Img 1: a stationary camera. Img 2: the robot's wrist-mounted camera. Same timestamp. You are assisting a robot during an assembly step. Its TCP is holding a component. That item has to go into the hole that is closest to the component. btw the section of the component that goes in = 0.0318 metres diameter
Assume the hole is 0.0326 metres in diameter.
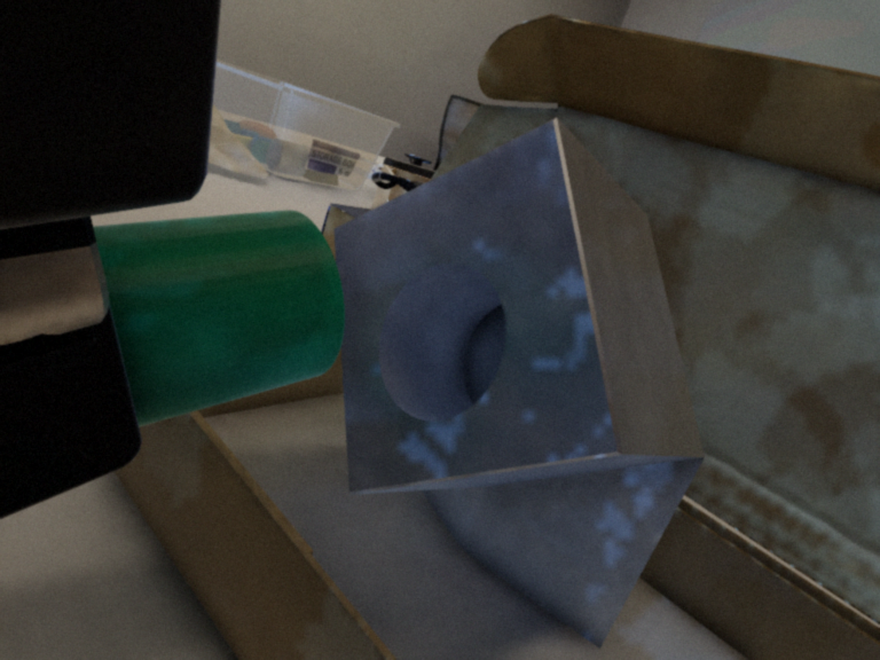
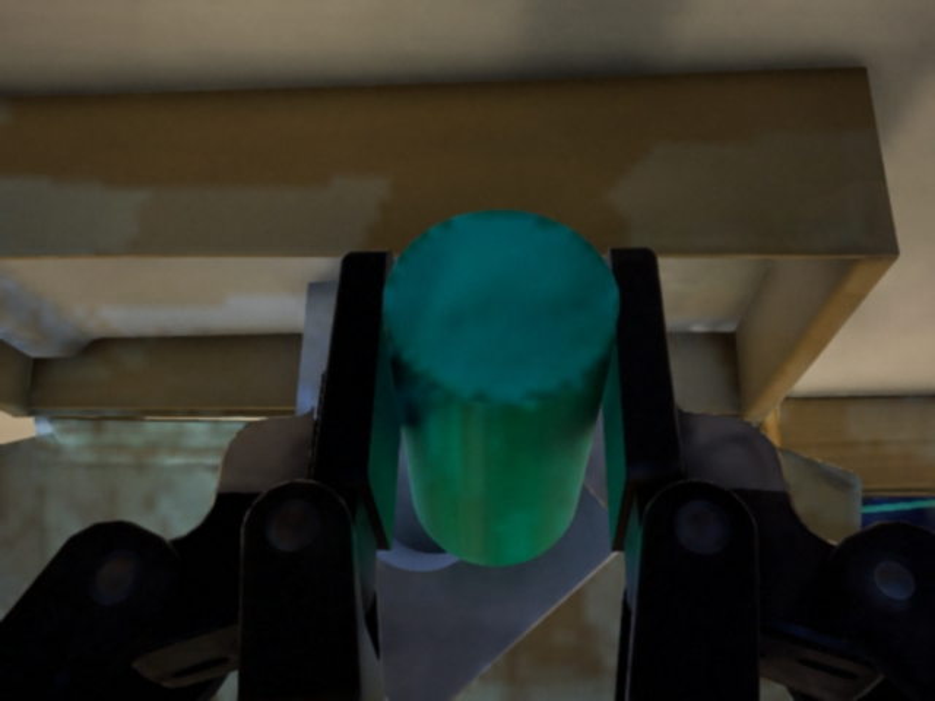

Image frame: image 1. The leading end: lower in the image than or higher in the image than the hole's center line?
Higher

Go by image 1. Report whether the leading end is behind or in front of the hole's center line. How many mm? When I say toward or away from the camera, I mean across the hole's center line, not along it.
16.7 mm behind

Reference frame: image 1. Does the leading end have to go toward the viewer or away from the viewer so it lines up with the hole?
Toward

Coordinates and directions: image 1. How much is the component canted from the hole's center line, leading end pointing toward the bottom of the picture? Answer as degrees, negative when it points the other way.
-24

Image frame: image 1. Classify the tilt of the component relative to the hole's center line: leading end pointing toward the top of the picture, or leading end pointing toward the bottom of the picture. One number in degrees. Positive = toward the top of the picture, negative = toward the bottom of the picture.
24

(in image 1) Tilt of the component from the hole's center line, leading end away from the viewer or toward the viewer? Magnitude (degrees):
9 degrees toward
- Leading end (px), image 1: (302,294)
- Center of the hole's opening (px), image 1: (437,340)
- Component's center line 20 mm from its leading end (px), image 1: (196,313)
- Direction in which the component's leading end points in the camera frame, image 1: [0.75, -0.20, 0.63]
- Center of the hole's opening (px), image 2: (419,492)
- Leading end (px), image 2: (494,484)
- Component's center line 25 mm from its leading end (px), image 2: (497,422)
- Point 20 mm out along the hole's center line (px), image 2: (408,497)
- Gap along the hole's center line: 23.1 mm
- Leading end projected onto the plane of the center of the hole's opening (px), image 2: (497,480)
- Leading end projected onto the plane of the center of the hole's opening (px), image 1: (382,318)

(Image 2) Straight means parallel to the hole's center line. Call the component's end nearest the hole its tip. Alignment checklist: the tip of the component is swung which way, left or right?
left
